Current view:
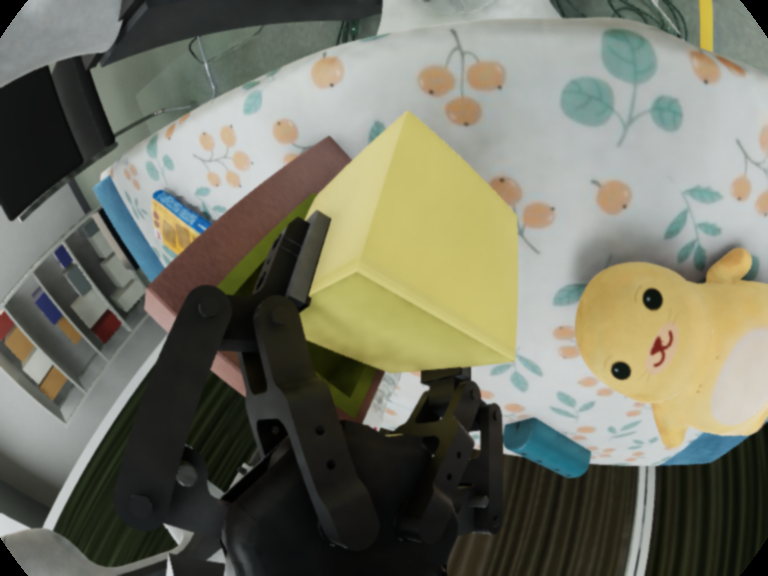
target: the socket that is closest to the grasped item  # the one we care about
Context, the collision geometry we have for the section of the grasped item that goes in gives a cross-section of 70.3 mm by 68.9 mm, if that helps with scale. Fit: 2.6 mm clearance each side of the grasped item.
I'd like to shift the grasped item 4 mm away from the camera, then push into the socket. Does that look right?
No. That move goes the wrong way. Tilt the grasped item's tail end 6.0° away from the camera, pivoting on its leading end. Twist it 17.2° clockwise, as seen from its tail end. Shift the grasped item 4 mm towards the camera. Then guide it straight in.
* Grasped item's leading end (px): (350, 284)
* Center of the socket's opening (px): (329, 296)
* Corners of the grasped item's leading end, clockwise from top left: (312, 196), (412, 260), (390, 373), (261, 320)
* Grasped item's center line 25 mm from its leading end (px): (381, 270)
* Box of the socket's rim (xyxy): [230, 206, 398, 398]
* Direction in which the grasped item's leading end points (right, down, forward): [-0.62, 0.24, 0.75]
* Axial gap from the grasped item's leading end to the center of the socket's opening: 14 mm
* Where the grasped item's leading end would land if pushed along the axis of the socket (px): (334, 292)
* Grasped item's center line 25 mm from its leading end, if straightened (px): (384, 268)
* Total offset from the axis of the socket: 4 mm
